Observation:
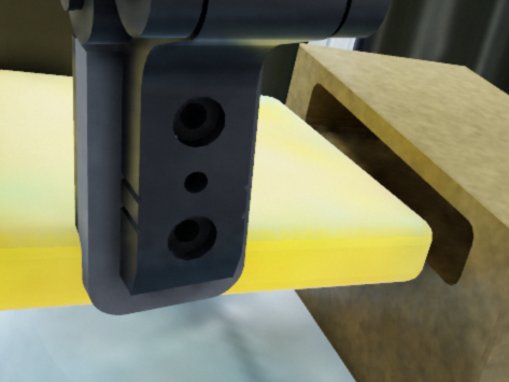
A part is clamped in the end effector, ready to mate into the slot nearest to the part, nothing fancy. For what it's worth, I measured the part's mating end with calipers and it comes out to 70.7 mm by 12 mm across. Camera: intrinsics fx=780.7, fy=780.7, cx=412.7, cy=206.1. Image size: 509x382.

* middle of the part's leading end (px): (342, 177)
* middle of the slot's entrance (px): (375, 170)
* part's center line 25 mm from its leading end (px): (235, 173)
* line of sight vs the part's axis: 57 degrees
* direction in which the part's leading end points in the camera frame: [0.79, 0.01, 0.62]
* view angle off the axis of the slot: 58 degrees
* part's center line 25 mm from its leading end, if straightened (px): (232, 173)
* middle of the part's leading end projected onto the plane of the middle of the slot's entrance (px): (362, 178)
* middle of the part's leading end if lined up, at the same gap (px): (355, 170)
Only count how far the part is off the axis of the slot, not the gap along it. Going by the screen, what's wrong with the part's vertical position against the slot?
It's low
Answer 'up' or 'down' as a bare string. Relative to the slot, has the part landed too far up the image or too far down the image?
down
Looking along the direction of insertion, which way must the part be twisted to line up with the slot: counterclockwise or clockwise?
clockwise
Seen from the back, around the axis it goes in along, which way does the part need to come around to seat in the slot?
Clockwise
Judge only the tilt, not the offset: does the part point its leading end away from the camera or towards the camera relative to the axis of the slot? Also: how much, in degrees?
4 degrees away
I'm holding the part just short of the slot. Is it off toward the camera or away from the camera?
It's off away from the camera.
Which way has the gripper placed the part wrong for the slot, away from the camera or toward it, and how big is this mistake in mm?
Away from the camera, 5.2 mm.
